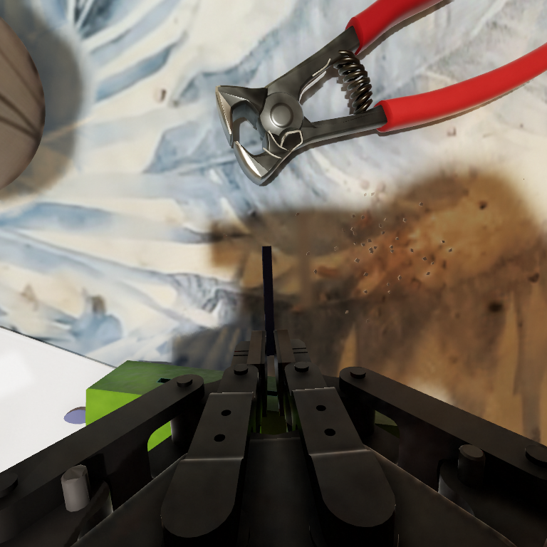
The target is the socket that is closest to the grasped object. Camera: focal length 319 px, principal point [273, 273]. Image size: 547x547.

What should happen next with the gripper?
Swing the grasped object's tail end 6.5° right and 2.6° closer to the camera, pivoting on its leading end. Roll it 10.2° clockwise, as seen from its tail end. Shift the grasped object 2 mm right. Then slide it straight in.
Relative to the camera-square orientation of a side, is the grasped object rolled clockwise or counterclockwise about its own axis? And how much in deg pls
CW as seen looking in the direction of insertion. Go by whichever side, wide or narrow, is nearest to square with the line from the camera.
Unclear from this view: probably between 32.0° clockwise and 19.0° counterclockwise. I'd look again from closer, or from another side.
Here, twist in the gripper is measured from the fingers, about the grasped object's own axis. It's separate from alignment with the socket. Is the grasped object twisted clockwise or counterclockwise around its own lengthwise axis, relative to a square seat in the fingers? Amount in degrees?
Unclear from this view: somewhere between 38.0° clockwise and 13.0° counterclockwise. I'd look again from closer, or from another side.
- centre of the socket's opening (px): [272, 393]
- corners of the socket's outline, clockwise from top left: [267, 390], [277, 391], [276, 396], [266, 395]
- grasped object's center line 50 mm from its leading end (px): [266, 250]
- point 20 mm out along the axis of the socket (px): [275, 354]
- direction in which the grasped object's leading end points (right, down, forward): [0.04, 1.00, 0.07]
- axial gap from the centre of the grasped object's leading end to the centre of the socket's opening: 20 mm
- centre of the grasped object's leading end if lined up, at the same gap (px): [275, 354]
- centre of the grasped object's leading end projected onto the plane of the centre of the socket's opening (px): [267, 393]
